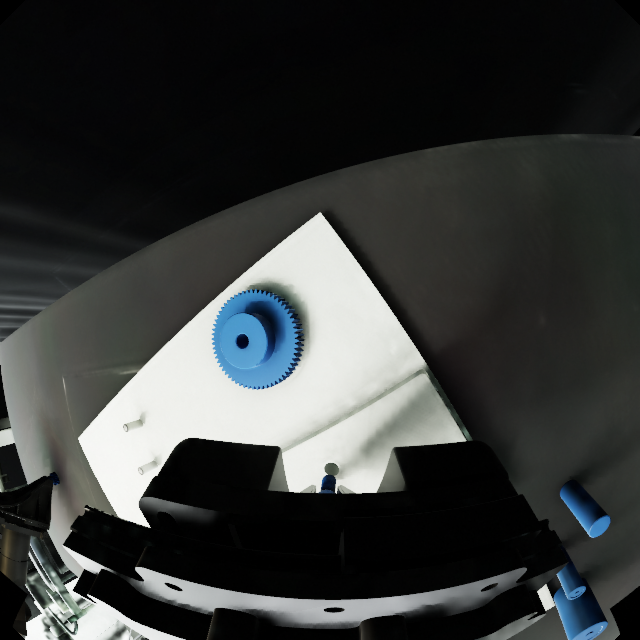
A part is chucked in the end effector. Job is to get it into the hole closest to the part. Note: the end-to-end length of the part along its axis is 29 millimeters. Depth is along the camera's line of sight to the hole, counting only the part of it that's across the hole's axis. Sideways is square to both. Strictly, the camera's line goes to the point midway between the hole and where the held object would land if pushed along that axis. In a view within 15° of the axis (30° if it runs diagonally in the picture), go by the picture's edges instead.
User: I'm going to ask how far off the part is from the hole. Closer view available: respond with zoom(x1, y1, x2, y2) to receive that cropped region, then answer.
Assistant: zoom(290, 420, 390, 520)
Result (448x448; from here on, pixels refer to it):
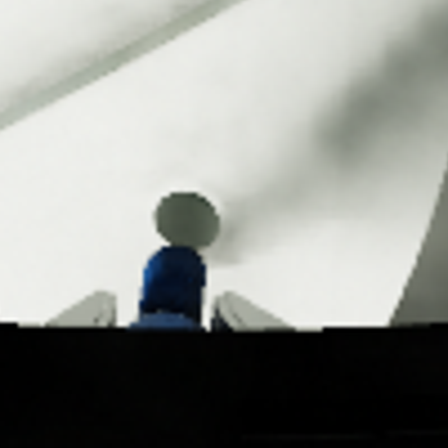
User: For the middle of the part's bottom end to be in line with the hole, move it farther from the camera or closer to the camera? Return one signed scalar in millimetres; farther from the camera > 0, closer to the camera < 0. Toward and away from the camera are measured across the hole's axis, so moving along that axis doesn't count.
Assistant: -5.3
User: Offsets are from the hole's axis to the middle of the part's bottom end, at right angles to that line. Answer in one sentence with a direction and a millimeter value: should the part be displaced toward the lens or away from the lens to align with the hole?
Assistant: It should be displaced 5.3 mm toward the lens.
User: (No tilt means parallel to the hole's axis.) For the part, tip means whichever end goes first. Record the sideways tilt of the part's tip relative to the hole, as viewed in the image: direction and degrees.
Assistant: Left, 12°
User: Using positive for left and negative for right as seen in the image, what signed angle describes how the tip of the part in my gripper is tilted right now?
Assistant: 12°
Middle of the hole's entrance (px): [186, 221]
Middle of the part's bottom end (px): [175, 268]
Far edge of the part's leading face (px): [162, 291]
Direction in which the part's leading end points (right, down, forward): [0.08, -0.01, 1.00]
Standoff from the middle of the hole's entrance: 3.5 mm
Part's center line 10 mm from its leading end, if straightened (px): [154, 305]
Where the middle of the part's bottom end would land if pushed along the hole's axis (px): [182, 256]
